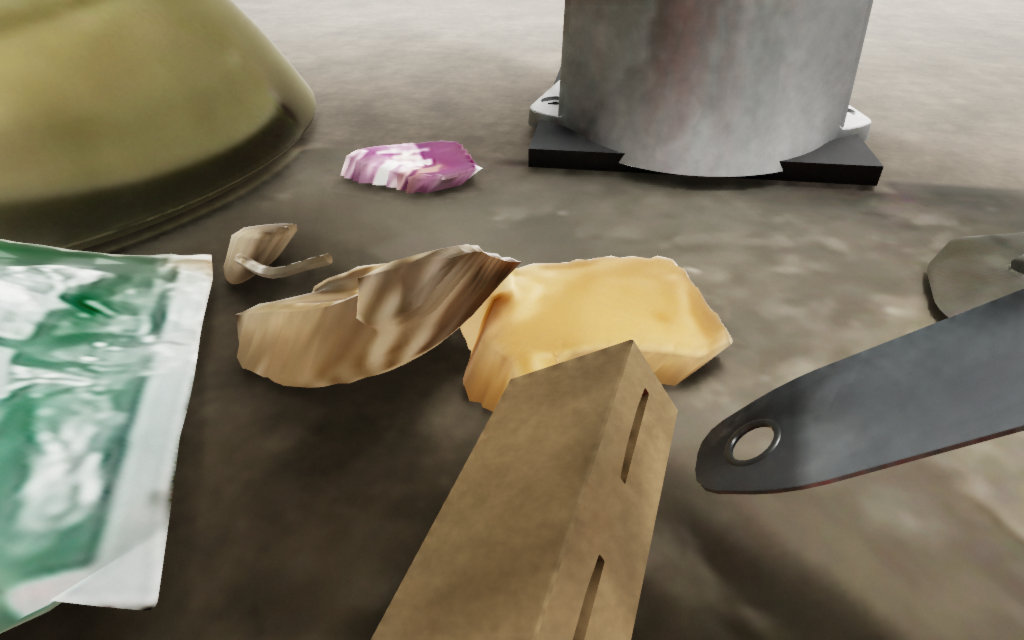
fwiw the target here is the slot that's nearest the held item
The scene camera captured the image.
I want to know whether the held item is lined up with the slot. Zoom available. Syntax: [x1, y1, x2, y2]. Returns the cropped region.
[394, 10, 1024, 640]
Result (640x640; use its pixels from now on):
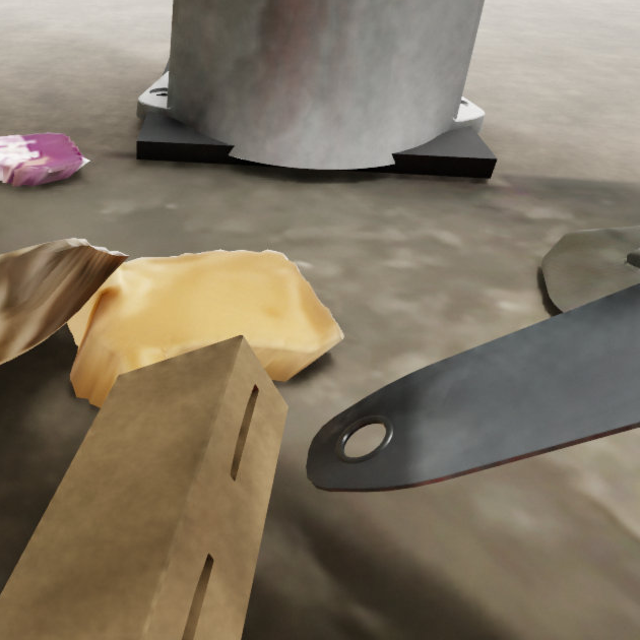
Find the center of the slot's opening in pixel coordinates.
(244, 427)
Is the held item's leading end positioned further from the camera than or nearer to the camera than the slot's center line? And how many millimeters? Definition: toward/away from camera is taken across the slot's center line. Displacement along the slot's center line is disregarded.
10 mm further
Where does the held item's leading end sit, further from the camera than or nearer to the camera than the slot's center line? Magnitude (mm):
10 mm further
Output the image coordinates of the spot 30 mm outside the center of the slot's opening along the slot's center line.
(427, 384)
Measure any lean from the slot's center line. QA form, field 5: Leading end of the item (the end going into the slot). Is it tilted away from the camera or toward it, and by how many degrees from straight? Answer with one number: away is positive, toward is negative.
5°
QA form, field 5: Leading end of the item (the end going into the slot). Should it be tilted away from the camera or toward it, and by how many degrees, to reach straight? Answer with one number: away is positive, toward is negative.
-5°
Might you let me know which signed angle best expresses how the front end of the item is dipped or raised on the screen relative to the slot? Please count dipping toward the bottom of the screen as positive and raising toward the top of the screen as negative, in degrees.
+7°
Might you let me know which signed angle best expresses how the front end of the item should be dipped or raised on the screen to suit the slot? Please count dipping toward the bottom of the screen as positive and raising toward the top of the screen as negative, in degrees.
-7°
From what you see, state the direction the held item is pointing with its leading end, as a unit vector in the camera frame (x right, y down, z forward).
[-0.68, 0.42, 0.59]
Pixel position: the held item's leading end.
(308, 460)
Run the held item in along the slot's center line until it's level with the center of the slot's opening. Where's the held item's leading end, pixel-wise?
(280, 465)
